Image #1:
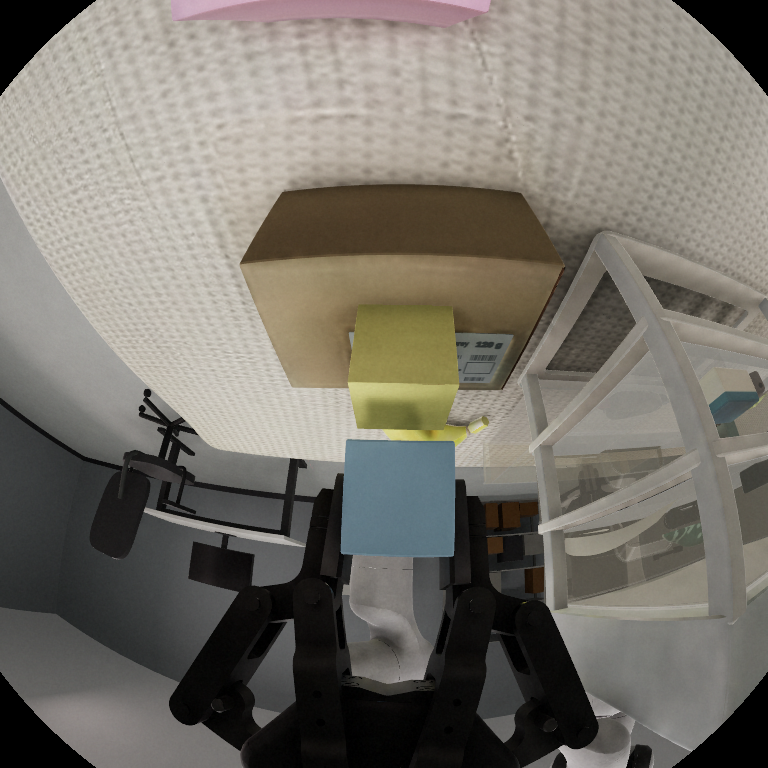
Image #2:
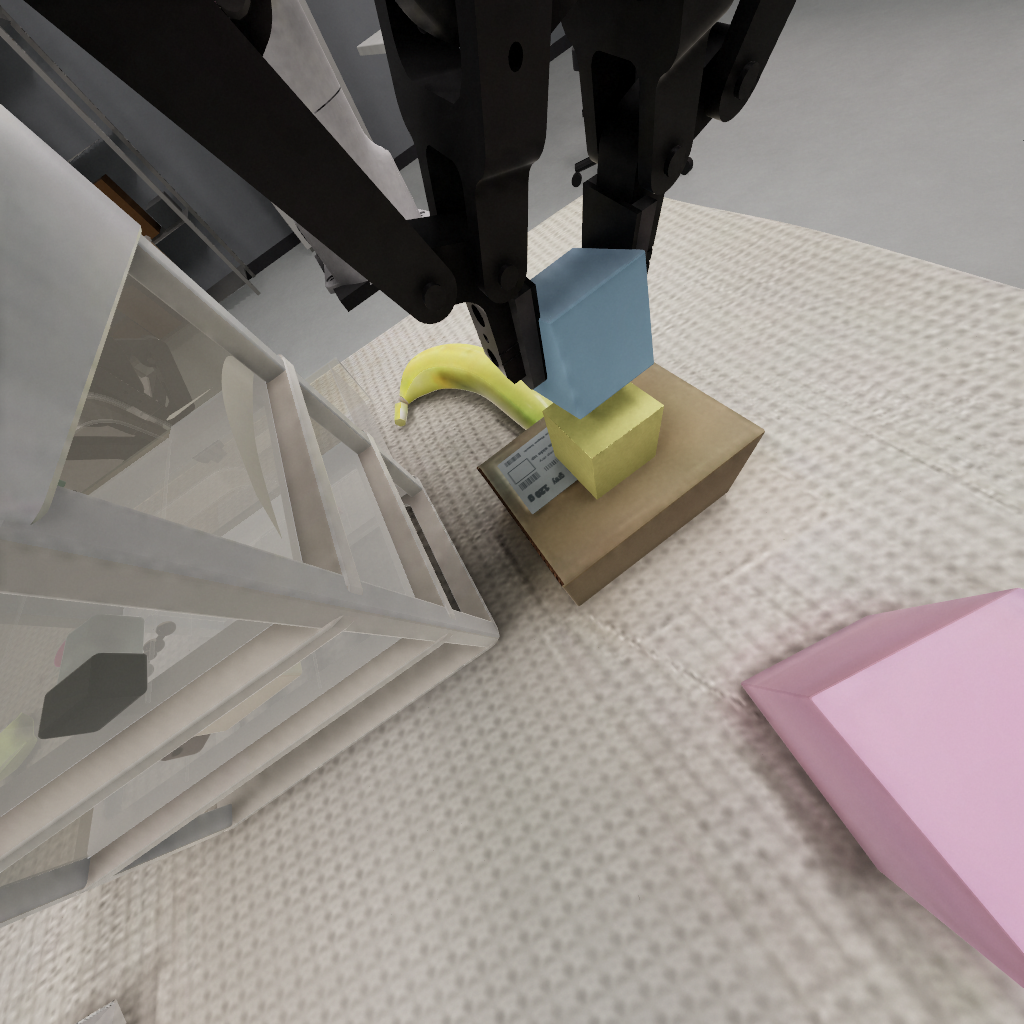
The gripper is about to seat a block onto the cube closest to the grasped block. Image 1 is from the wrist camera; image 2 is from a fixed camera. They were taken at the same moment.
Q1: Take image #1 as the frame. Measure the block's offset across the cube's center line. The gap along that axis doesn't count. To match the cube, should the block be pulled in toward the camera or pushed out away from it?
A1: Pulled in
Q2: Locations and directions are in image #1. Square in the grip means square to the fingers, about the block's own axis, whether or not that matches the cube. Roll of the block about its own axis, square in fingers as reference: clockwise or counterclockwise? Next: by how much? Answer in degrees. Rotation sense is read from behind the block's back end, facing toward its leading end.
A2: 0°
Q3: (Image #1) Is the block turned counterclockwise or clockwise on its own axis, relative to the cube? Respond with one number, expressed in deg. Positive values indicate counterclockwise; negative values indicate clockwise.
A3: 1
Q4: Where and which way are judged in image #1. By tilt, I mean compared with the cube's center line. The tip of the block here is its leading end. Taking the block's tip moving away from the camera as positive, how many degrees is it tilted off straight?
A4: -12°
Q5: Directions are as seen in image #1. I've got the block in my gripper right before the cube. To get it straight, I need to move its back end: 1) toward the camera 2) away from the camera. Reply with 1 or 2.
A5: 1
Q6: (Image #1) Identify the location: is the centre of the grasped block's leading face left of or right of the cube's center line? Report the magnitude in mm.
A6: 0 mm
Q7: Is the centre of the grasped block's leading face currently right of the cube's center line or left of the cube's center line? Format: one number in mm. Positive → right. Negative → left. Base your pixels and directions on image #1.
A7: 0
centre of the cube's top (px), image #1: (402, 410)
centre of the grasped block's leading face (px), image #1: (400, 448)
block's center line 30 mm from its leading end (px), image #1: (398, 533)
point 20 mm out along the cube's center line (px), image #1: (401, 463)
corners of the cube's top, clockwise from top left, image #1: (346, 382), (460, 384), (444, 431), (356, 428)
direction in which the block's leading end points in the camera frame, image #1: [0.03, -0.94, 0.34]
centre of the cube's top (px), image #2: (598, 408)
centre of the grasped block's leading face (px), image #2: (588, 378)
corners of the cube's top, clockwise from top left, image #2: (540, 410), (604, 363), (665, 405), (591, 459)
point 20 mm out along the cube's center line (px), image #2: (595, 369)
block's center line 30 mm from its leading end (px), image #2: (567, 298)
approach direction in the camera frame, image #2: [0.30, 0.41, 0.86]
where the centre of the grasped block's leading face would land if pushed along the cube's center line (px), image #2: (590, 401)
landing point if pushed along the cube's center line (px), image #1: (400, 416)
